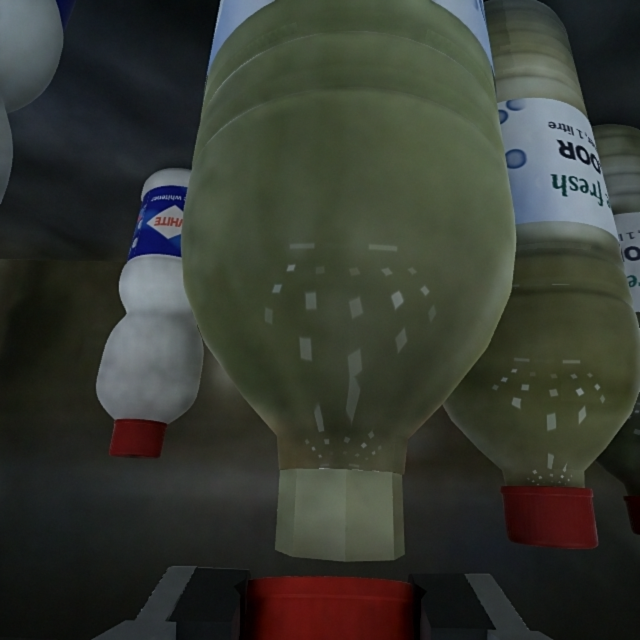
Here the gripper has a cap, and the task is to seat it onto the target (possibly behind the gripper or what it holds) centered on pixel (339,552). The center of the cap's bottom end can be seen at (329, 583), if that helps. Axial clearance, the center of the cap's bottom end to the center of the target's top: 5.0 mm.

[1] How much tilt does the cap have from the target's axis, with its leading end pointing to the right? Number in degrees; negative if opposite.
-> -1

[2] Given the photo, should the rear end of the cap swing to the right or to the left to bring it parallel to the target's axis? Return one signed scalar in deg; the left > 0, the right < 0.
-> 1

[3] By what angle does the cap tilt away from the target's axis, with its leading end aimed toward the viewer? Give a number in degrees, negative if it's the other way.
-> -13

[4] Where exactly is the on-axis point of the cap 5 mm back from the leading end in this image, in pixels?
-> (328, 616)

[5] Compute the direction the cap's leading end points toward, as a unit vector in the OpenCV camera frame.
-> [0.02, -0.82, 0.58]

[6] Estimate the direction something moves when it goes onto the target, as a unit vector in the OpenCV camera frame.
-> [0.04, -0.93, 0.37]

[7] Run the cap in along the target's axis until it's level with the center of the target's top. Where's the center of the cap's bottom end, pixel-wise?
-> (329, 553)
